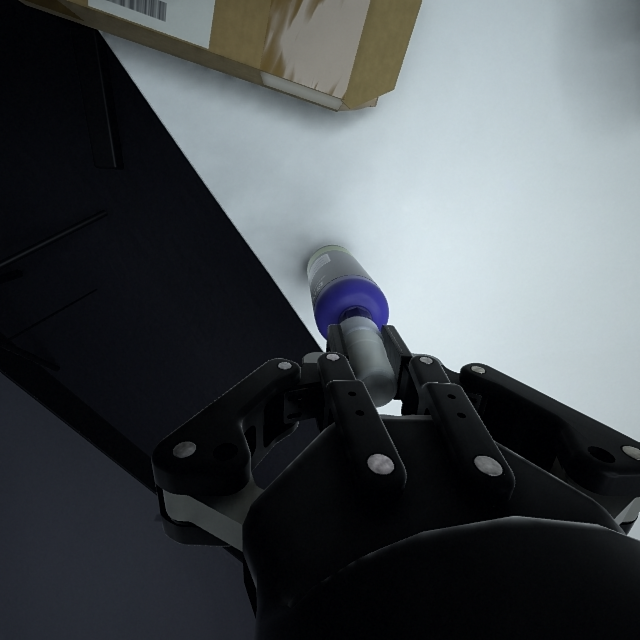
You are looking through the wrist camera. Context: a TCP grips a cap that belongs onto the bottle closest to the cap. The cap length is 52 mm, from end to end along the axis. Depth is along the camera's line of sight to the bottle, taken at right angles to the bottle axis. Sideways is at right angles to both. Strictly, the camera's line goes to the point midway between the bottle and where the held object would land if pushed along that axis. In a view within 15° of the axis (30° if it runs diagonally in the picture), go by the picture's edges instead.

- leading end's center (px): (356, 337)
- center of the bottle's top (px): (358, 329)
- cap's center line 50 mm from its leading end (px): (374, 388)
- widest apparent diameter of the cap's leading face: 46 px
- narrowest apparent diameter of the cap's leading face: 41 px
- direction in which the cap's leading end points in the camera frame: [-0.05, -0.37, 0.93]
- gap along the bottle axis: 16.6 mm
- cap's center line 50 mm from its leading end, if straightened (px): (378, 390)
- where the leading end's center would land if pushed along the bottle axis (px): (351, 325)

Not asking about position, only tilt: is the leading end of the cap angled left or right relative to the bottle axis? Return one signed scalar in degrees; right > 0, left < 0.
1

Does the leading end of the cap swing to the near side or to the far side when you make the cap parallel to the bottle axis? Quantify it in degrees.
near side, 1 deg

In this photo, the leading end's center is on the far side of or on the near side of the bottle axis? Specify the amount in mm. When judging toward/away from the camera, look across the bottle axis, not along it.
near side, 4.1 mm

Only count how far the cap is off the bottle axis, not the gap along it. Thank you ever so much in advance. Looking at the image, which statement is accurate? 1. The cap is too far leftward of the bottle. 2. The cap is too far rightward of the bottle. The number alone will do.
1
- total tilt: 2 deg
